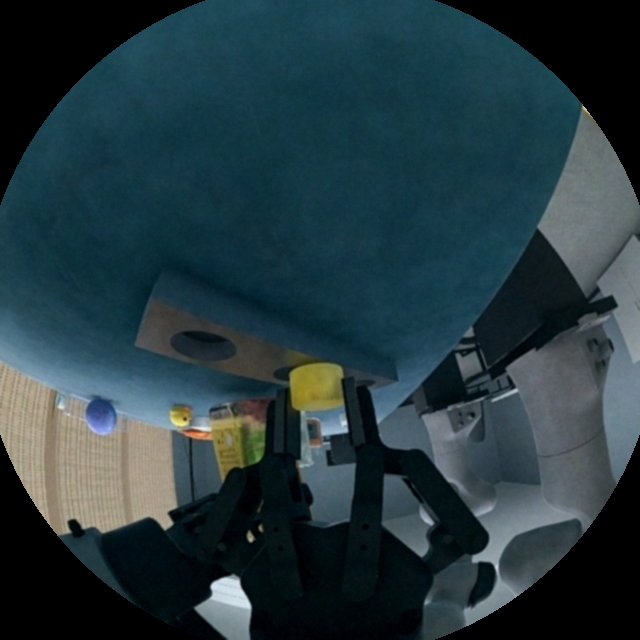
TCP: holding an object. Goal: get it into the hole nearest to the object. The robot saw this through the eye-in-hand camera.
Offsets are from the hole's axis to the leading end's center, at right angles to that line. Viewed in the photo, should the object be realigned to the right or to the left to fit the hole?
Left

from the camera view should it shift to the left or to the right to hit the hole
to the left

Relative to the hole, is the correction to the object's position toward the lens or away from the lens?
Away from the lens
